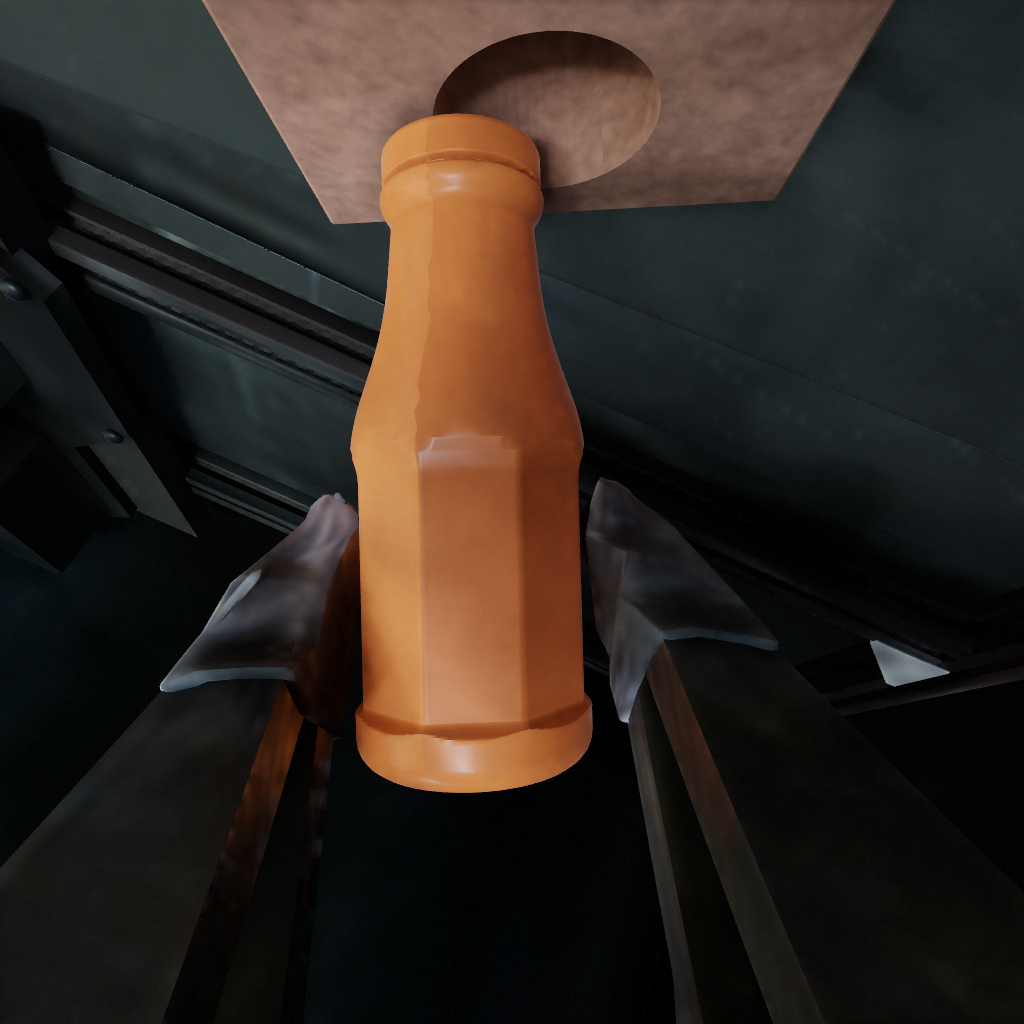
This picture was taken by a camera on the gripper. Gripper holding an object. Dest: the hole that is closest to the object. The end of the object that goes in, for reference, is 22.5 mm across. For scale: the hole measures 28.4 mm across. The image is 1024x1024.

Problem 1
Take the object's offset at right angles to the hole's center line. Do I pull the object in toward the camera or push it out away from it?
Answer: Pull it in toward the camera, 1.3 mm.
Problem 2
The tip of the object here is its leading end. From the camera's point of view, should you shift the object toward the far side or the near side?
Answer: The near side
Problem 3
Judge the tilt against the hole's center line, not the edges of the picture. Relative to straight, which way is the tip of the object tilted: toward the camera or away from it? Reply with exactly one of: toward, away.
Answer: toward
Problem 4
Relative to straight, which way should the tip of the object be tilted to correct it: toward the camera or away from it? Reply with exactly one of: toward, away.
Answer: away
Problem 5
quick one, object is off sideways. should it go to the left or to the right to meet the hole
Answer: to the right
